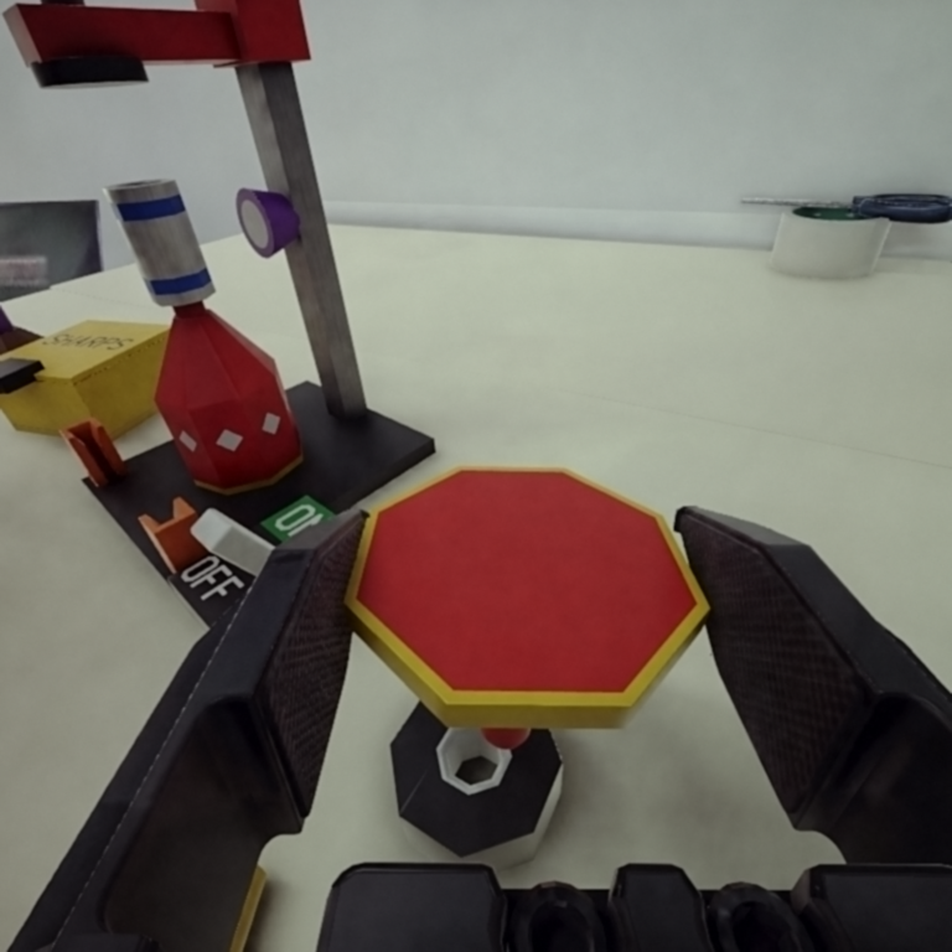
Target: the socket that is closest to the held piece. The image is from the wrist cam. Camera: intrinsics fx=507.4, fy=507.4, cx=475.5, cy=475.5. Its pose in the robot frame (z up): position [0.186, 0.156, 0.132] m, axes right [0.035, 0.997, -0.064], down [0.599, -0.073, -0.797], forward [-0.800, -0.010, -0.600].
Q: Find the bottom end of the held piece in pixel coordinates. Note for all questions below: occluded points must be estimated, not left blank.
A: [504, 729]
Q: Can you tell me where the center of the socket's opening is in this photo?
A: [473, 752]
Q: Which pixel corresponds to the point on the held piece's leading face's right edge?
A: [527, 727]
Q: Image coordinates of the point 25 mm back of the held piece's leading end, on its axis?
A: [510, 666]
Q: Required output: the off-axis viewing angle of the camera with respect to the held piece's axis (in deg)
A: 31
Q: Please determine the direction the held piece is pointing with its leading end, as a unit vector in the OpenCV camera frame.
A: [-0.03, 0.84, 0.55]
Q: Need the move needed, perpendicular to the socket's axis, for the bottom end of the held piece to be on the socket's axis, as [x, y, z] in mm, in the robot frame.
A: [-1.1, -8.6, 0.0]
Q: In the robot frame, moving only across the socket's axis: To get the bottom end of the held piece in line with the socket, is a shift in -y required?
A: Yes
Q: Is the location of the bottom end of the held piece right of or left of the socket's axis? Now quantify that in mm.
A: 9 mm right
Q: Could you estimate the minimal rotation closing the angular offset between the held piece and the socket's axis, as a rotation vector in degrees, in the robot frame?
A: [5, 4, 0]
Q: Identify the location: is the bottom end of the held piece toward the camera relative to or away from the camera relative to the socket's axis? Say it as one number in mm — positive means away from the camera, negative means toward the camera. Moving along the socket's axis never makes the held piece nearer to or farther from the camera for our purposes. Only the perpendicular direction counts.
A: -2
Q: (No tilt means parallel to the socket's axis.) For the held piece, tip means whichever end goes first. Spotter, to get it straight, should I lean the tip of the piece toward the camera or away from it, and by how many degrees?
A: Away from the camera, 3°
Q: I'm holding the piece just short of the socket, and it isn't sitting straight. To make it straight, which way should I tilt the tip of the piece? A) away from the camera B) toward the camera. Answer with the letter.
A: A
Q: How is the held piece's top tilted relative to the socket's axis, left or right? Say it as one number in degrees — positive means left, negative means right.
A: -5
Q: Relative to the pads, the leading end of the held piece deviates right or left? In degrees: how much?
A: 2° left
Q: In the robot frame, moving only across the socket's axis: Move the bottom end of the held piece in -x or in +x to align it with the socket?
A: -x
